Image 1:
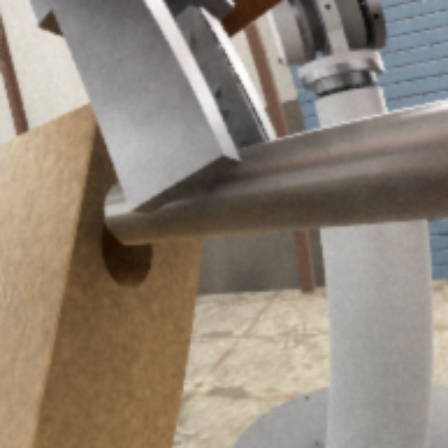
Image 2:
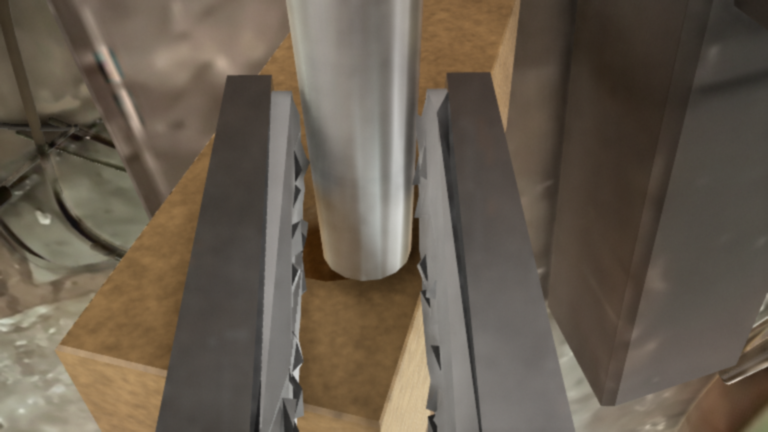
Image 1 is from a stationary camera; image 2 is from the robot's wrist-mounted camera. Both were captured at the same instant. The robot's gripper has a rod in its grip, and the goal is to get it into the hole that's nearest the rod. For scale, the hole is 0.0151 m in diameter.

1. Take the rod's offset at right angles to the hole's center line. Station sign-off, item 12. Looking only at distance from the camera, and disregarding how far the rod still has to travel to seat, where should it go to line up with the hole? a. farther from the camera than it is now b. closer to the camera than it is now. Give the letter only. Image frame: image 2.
a
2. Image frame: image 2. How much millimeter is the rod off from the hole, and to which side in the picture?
4.2 mm to the right
